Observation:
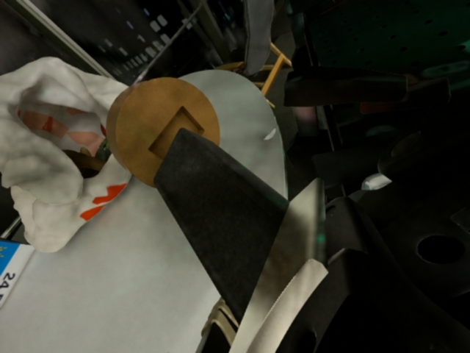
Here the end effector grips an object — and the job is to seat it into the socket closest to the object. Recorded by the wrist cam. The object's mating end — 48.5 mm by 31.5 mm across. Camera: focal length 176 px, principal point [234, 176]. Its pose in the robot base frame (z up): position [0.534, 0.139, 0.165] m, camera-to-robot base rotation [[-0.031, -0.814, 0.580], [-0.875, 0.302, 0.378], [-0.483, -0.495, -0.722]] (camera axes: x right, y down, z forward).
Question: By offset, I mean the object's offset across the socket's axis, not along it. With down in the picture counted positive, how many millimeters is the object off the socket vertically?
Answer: 16.4 mm
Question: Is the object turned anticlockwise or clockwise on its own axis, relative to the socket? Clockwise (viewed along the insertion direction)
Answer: anticlockwise
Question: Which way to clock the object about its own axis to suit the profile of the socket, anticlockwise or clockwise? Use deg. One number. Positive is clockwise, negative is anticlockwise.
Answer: 19
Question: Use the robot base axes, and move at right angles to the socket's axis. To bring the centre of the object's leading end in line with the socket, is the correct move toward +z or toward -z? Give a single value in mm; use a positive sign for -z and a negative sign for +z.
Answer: 2.8
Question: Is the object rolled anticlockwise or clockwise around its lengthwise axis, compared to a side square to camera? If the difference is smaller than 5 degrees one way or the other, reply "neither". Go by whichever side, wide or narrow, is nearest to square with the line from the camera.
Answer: anticlockwise
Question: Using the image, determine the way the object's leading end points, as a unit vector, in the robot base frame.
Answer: [0.79, 0.59, 0.13]
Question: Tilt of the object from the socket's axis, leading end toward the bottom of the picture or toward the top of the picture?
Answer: up
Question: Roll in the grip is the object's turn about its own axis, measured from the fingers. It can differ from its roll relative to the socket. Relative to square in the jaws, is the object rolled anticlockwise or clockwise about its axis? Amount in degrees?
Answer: anticlockwise, 8 degrees
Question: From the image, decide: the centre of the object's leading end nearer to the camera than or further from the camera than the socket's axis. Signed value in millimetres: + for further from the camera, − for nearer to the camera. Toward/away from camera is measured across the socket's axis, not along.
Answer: -9.7
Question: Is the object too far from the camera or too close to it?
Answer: Too close to the camera, by 9.7 mm.
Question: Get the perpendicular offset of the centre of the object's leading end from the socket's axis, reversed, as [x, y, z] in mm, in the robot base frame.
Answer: [14.9, -11.5, -2.8]
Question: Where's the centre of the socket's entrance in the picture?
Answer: [179, 138]
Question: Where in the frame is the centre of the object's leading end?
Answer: [182, 159]
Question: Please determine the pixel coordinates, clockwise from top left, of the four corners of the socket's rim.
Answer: [182, 104], [205, 130], [176, 170], [147, 149]
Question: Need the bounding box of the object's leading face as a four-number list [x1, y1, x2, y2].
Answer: [152, 126, 210, 185]
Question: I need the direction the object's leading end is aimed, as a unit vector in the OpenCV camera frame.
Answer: [-0.61, -0.53, 0.59]
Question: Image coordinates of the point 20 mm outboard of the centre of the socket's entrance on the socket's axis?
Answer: [190, 141]
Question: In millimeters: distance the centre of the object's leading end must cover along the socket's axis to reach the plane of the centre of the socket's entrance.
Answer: 31.1 mm
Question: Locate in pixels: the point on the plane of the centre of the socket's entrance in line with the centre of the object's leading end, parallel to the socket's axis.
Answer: [165, 153]
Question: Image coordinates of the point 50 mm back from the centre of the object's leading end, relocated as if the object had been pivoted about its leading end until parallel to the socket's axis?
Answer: [224, 175]
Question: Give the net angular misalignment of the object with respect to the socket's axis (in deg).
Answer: 17 degrees
